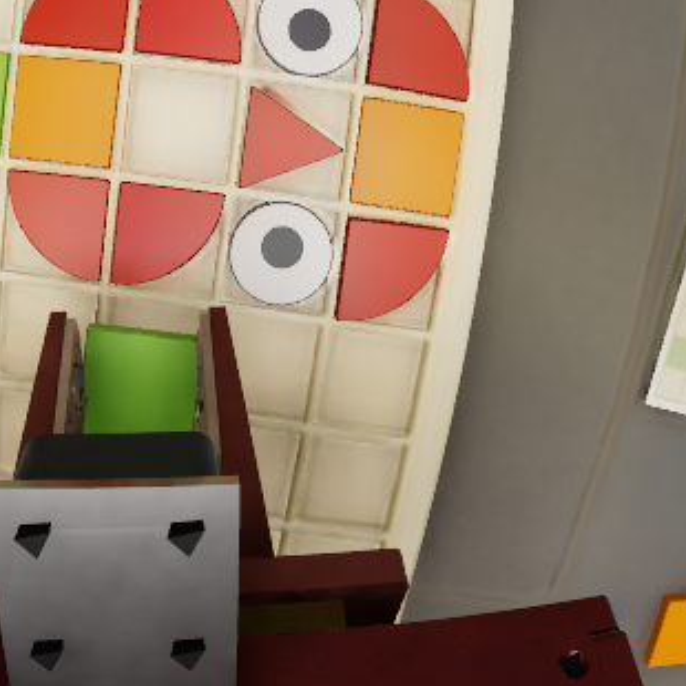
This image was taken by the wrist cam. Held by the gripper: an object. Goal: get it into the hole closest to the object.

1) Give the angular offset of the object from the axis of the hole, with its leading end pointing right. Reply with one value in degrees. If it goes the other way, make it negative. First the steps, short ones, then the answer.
Leading end at (140, 384)
10 mm back along its center line: (138, 398)
If it were straight, that would be at (134, 398)
The difference has a component of 3.6 px right
At about 4.67 px/mm, that's 3.6 / 4.67 = 0.8 mm
Its rear end leans asin(0.8 / 10) = 5° that way, so its leading end points left
Answer: -5
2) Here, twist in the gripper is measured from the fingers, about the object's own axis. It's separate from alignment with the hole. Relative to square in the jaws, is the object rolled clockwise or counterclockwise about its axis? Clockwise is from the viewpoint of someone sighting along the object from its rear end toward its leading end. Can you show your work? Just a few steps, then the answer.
Across its leading end, its midline runs from (82, 377) to (197, 391)
Square in the fingers, that would run from (82, 386) to (197, 382)
So it's rolled about 9° clockwise
Answer: clockwise
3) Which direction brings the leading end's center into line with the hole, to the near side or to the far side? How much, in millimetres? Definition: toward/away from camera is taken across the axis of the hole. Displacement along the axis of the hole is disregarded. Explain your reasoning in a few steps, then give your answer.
Leading end at (140, 384), hole at (151, 354)
Gap along the axis ≈ 25.1 mm
Pushed straight in, it lands at (151, 354)
Its miss has a component of 0.4 px to the far side
Scale that way ≈ 3.75 px/mm
Offset = 0.4 / 3.75 = 0.1 mm
Answer: near side, 0.1 mm
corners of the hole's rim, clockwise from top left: (106, 295), (209, 310), (195, 410), (95, 395)
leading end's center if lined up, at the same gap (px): (140, 384)
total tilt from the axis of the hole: 5°
